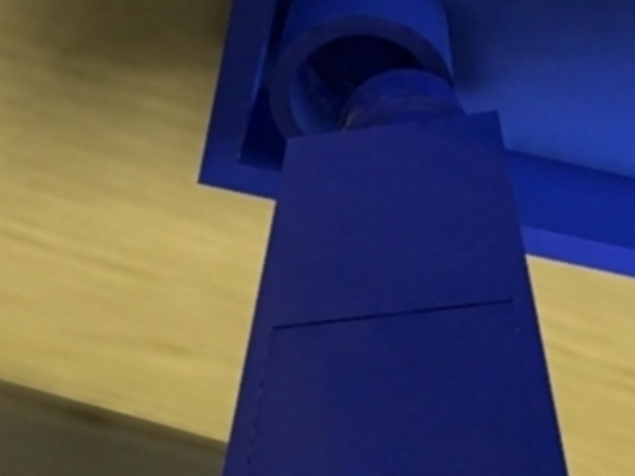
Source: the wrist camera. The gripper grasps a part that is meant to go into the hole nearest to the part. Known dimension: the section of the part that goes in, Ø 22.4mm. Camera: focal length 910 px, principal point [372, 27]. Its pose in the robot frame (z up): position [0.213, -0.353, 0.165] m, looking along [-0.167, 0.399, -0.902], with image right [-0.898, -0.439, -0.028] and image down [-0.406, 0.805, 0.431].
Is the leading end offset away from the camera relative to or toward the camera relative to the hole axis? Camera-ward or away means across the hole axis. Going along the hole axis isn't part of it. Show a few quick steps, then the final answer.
Leading end at [405, 118], hole at [361, 99]
Gap along the axis ≈ 1.5 mm
Pushed straight in, it lands at [405, 113]
Its miss has a component of 13.0 px away from the camera
Scale that way ≈ 5.07 px/mm
Offset = 13.0 / 5.07 = 2.6 mm
Final answer: away
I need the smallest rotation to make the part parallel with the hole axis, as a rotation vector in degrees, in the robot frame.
[0, 0, 0]
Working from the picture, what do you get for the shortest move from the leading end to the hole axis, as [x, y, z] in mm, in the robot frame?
[7.9, 0.8, 0.0]
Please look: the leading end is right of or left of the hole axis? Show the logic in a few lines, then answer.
Leading end at [405, 118], hole at [361, 99]
Gap along the axis ≈ 1.5 mm
Pushed straight in, it lands at [405, 113]
Its miss has a component of 44.0 px right
Scale that way ≈ 5.86 px/mm
Offset = 44.0 / 5.86 = 7.5 mm
Final answer: right
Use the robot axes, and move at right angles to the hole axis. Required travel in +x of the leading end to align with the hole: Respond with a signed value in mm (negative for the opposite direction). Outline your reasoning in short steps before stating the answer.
Move right ≈ -7.5 mm, along [-0.91, -0.42, 0.00]
Move away from the camera ≈ -2.6 mm, along [-0.42, 0.91, 0.00]
x: -7.5 × -0.91 + -2.6 × -0.42 = 7.9 mm
Final answer: 7.9
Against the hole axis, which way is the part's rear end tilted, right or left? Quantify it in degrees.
0°
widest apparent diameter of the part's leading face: 120 px
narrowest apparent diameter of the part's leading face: 102 px
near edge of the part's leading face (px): [407, 65]
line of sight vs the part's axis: 32°
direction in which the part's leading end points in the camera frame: [0.02, -0.44, 0.90]
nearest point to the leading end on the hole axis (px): [361, 103]
